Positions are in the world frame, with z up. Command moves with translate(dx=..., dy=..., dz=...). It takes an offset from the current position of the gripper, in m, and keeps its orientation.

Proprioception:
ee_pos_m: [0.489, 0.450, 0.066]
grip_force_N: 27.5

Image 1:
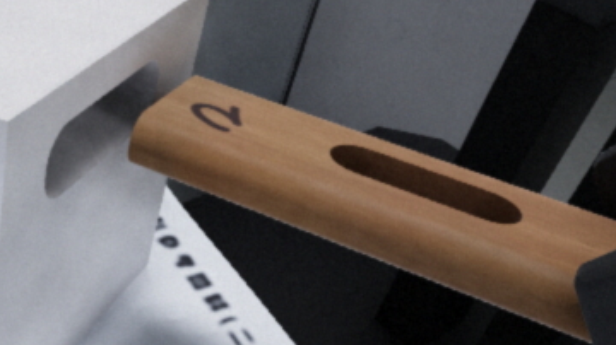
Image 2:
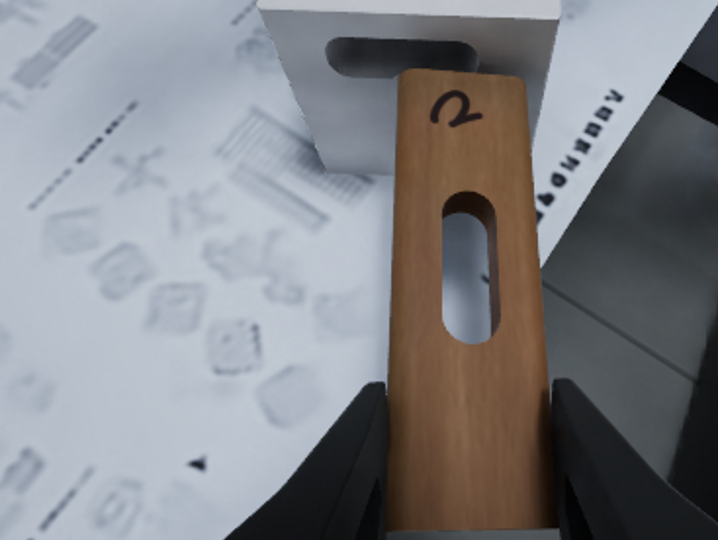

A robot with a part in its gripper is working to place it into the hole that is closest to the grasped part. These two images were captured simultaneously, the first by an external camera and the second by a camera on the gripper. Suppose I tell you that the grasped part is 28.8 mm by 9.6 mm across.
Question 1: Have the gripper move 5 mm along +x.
translate(dx=0.005, dy=0.000, dz=0.000)
